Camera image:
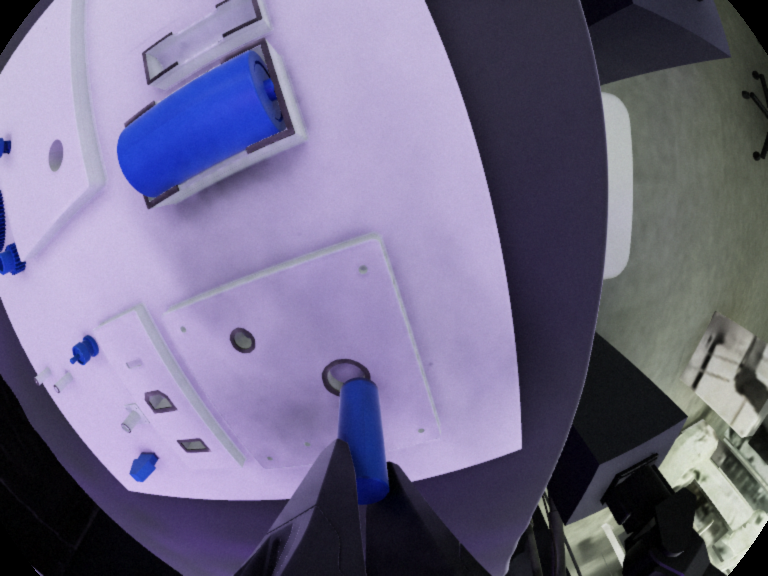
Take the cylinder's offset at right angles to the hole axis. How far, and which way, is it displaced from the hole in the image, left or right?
6.2 mm right
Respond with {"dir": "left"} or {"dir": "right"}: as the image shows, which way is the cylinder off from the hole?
{"dir": "right"}
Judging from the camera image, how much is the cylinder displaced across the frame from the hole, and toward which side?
6.2 mm toward the right
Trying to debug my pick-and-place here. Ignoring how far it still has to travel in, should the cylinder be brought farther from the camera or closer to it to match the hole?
Farther
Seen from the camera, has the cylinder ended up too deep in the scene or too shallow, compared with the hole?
Too shallow
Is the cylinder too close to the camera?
Yes.
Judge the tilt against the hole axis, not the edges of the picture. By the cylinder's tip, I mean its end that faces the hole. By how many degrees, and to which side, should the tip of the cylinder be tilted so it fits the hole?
2° to the right
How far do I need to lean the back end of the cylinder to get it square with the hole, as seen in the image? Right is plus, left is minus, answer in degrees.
-2°
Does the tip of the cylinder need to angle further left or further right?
Further right
